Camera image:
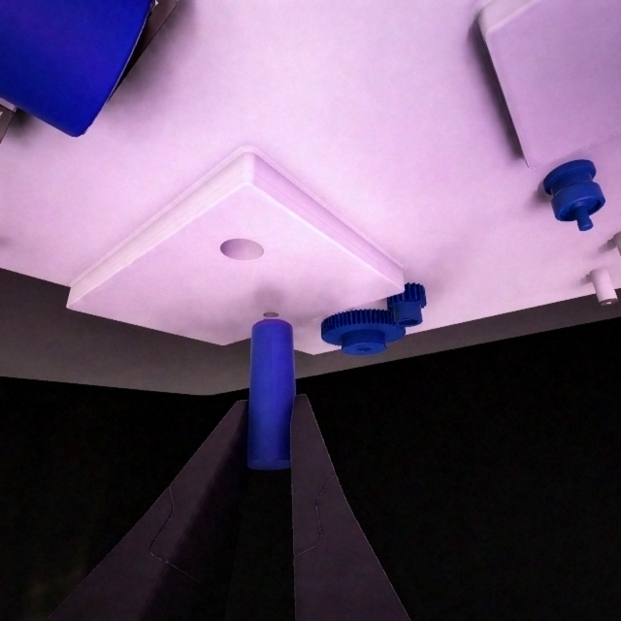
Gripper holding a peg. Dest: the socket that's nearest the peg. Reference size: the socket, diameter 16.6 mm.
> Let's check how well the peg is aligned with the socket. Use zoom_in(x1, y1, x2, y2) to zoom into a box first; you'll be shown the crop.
zoom_in(120, 180, 420, 480)
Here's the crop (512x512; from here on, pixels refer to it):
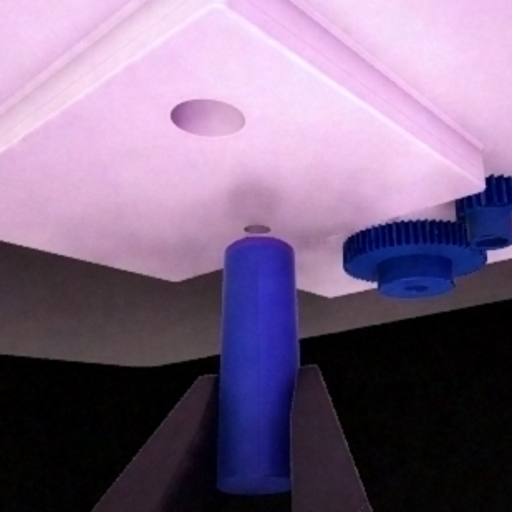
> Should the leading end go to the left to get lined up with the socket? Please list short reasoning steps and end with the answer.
Leading end at [259, 253], socket at [208, 119]
Gap along the axis ≈ 29.5 mm
Pushed straight in, it lands at [262, 138]
Its miss has a component of 54.5 px to the right
Scale that way ≈ 4.26 px/mm
Offset = 54.5 / 4.26 = 12.8 mm
=> Yes
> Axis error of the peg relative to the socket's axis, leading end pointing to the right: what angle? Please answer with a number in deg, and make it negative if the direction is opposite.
-1
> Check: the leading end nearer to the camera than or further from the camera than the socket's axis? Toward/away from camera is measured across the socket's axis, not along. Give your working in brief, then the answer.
Leading end at [259, 253], socket at [208, 119]
Gap along the axis ≈ 29.5 mm
Pushed straight in, it lands at [262, 138]
Its miss has a component of 15.6 px further from the camera
Scale that way ≈ 2.11 px/mm
Offset = 15.6 / 2.11 = 7.4 mm
=> Further
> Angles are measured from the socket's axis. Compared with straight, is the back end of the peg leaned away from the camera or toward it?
Toward the camera
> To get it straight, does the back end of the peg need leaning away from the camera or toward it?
Away from the camera
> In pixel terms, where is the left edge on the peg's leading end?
[223, 252]
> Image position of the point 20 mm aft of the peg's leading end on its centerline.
[260, 335]
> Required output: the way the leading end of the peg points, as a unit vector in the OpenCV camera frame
[-0.07, -0.82, 0.56]
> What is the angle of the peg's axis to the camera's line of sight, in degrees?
59
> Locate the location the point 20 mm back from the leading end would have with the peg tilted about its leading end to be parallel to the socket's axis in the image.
[257, 342]
